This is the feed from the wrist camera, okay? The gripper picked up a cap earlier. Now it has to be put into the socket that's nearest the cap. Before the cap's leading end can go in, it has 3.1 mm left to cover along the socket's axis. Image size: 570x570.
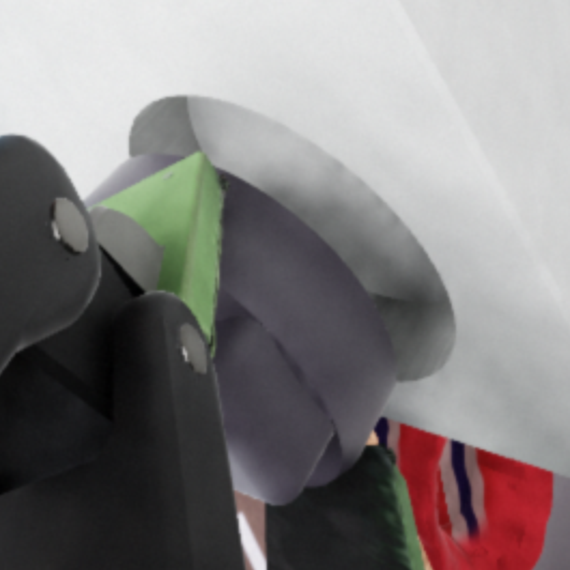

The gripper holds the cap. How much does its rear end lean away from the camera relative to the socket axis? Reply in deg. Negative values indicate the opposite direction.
-3.7

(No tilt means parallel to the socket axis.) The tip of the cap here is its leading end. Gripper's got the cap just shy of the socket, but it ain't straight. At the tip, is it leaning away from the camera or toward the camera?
Away

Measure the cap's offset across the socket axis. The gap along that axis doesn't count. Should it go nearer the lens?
Yes
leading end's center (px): (236, 286)
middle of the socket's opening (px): (270, 244)
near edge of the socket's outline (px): (336, 158)
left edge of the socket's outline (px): (130, 129)
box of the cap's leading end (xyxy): [108, 152, 398, 412]
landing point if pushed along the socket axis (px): (246, 273)
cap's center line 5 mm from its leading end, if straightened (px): (221, 306)
